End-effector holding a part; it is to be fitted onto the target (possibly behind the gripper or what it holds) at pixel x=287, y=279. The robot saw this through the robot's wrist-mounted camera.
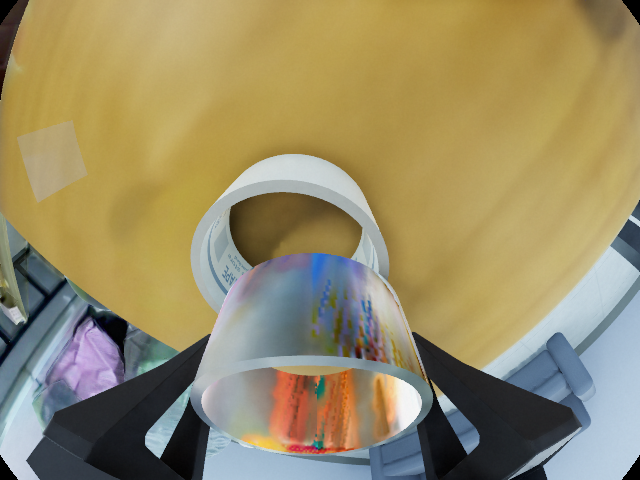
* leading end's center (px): x=312, y=331
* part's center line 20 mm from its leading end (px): x=311, y=365
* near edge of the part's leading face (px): x=320, y=253
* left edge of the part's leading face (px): x=223, y=322
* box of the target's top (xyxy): [190, 181, 389, 343]
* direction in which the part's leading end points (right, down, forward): [-0.02, -0.46, 0.89]
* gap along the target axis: 0.0049 m
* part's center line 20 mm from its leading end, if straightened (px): x=311, y=366
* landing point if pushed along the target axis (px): x=312, y=323
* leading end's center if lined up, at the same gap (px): x=285, y=287
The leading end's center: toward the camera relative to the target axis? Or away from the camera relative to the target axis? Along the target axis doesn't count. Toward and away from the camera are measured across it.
away
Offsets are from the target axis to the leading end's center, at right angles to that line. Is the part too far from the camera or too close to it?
Too far from the camera, by 25.6 mm.
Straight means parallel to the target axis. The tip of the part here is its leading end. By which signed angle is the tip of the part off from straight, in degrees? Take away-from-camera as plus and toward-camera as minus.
+2°
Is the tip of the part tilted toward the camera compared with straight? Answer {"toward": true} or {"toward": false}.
{"toward": false}
